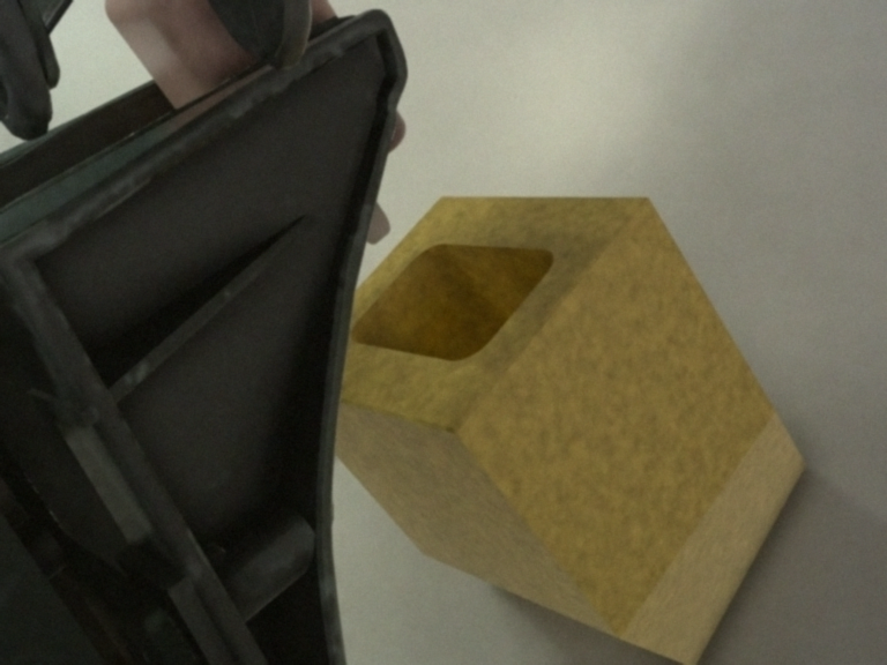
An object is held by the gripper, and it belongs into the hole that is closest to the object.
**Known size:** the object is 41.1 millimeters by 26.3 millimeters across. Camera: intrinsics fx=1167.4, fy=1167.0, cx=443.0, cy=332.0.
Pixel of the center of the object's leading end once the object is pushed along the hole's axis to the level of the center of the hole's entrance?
(423, 306)
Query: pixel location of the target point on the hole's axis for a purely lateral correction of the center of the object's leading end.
(391, 223)
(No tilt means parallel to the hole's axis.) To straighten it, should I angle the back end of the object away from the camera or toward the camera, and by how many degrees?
Toward the camera, 2 degrees
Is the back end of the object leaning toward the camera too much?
No
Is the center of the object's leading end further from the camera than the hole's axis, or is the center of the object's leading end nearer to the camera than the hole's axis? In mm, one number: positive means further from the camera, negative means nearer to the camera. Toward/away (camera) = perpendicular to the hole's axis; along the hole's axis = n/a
3.1
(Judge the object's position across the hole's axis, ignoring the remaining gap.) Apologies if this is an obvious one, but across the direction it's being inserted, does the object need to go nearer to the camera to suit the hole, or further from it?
nearer
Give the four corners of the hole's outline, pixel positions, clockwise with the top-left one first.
(427, 242), (565, 250), (470, 364), (340, 339)
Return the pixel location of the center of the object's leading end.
(368, 233)
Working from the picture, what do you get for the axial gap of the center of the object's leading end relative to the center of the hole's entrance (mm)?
19.8
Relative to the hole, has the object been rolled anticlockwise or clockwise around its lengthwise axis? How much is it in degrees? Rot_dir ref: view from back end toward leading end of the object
11° clockwise
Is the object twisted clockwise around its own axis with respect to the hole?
yes
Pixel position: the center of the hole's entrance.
(447, 297)
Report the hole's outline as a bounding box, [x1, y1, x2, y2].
[340, 242, 565, 364]
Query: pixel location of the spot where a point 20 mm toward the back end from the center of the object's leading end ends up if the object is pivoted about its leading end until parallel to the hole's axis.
(307, 153)
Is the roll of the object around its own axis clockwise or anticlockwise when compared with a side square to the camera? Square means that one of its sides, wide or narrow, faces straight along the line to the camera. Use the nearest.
anticlockwise
